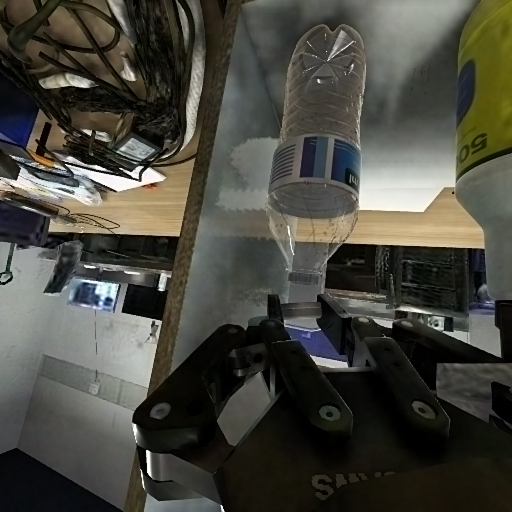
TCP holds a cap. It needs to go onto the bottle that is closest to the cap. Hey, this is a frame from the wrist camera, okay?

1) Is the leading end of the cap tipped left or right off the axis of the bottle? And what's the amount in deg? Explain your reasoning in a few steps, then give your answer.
Leading end at (299, 303)
10 mm back along its center line: (300, 319)
If it were straight, that would be at (297, 319)
The difference has a component of 3.1 px right
At about 1.62 px/mm, that's 3.1 / 1.62 = 1.9 mm
Its back end leans asin(1.9 / 10) = 11° that way, so its leading end points left
So: left, 11°

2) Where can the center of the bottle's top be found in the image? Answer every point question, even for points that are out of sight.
(302, 283)

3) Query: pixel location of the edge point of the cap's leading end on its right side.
(320, 302)

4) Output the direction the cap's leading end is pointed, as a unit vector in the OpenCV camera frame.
[-0.05, -0.97, 0.23]

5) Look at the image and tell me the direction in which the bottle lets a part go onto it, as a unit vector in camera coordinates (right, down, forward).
[0.14, -0.97, 0.18]

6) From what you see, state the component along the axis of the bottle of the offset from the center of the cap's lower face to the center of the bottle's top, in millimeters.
14.2 mm

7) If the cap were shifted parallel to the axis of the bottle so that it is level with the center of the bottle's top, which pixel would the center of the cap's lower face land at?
(301, 281)

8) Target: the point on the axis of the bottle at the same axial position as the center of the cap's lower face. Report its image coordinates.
(300, 303)
